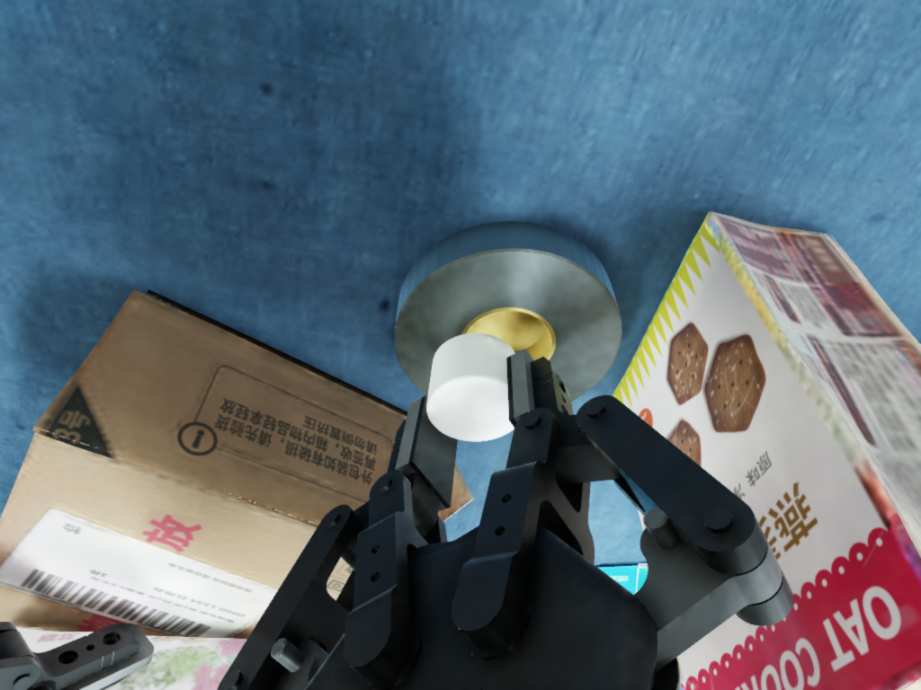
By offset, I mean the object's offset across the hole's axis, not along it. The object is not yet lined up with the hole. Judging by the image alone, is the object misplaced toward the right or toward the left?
Toward the left

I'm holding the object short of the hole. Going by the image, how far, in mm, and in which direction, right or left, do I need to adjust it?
12.5 mm, right

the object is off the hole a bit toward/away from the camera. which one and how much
toward, 4.4 mm
